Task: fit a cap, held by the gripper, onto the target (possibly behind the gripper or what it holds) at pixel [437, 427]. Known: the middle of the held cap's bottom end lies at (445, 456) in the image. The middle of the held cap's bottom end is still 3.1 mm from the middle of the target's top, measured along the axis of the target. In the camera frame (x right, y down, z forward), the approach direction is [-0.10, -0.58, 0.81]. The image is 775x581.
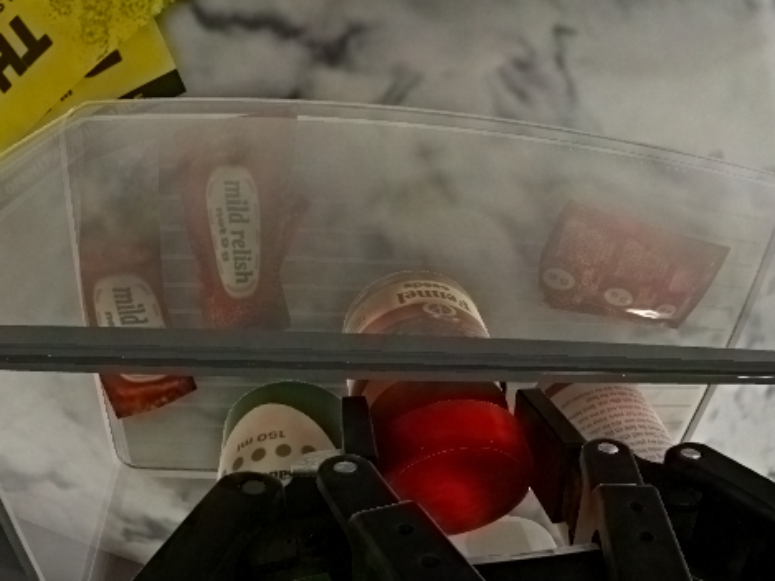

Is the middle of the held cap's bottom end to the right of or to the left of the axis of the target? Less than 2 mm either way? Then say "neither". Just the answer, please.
neither

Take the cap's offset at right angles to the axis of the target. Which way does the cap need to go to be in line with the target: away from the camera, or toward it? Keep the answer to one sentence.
It needs to go toward the camera.

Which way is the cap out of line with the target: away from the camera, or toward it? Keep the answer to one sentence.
It is out of line away from the camera.

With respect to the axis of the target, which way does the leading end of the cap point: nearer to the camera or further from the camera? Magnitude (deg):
Nearer, 7°

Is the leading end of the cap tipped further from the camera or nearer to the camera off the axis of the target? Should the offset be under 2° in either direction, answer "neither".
Nearer
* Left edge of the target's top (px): (365, 446)
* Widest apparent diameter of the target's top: 148 px
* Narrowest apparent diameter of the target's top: 107 px
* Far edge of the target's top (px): (450, 475)
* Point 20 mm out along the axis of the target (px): (451, 481)
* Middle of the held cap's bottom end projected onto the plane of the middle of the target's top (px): (443, 448)
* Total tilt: 7°
